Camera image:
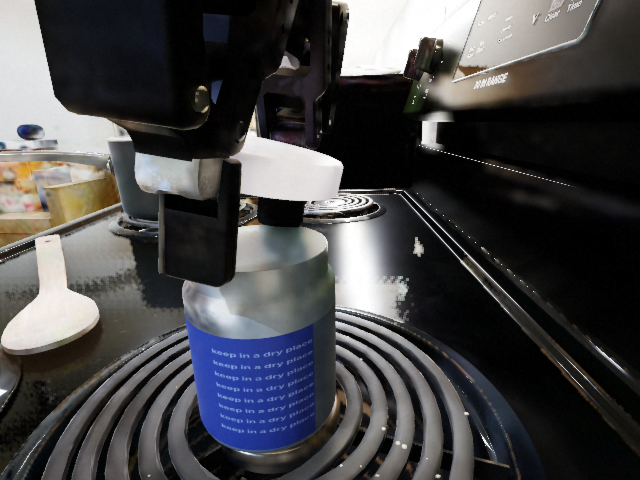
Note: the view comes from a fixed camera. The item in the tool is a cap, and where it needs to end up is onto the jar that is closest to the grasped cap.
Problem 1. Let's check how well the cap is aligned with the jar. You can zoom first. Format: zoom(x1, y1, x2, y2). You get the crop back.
zoom(70, 100, 370, 400)
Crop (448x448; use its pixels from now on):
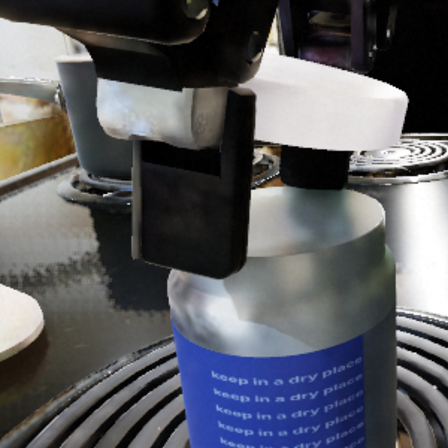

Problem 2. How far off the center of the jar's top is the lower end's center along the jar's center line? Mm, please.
29.1 mm

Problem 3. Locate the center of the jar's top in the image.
[281, 213]

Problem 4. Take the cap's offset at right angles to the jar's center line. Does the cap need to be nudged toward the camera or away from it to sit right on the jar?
Away from it

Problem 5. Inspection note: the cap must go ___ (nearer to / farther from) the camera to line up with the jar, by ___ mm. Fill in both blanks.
Farther from, 6.7 mm

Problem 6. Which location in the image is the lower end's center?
[271, 111]

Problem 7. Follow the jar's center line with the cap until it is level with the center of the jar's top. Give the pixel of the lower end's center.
[281, 221]

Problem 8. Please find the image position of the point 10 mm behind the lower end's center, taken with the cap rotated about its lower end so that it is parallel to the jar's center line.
[267, 70]
